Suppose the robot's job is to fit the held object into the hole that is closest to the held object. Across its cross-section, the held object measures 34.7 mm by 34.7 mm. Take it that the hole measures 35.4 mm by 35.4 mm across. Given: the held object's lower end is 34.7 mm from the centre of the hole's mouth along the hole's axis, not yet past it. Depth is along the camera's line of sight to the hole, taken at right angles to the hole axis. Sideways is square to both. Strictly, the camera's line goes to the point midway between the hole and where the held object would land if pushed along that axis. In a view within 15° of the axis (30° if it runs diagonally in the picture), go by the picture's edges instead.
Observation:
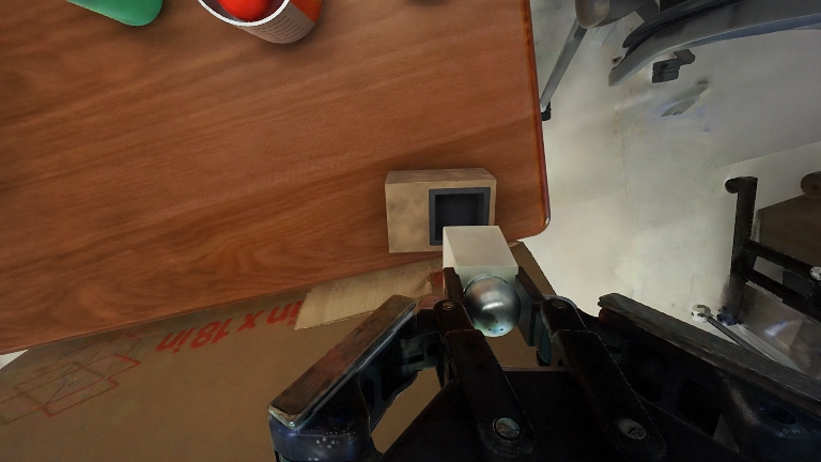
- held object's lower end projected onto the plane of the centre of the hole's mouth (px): (462, 231)
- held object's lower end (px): (470, 251)
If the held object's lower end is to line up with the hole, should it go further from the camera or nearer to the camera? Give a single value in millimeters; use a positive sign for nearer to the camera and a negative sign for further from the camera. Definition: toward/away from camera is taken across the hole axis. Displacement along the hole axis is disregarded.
11.6
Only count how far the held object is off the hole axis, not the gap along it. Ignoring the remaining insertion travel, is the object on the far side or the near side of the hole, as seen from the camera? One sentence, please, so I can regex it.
It is on the far side.
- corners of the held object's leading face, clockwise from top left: (443, 226), (498, 225), (495, 275), (443, 276)
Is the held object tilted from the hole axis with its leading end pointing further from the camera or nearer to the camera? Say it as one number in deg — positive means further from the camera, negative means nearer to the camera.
4
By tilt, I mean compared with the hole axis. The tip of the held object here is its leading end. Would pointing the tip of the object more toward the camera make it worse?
No
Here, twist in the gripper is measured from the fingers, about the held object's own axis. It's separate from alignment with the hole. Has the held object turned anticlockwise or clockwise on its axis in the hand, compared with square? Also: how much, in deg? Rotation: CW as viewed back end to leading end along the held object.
0°
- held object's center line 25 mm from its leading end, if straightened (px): (477, 269)
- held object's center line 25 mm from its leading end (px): (476, 267)
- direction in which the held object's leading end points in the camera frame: [0.04, -0.30, 0.95]
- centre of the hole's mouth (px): (459, 217)
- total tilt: 4°
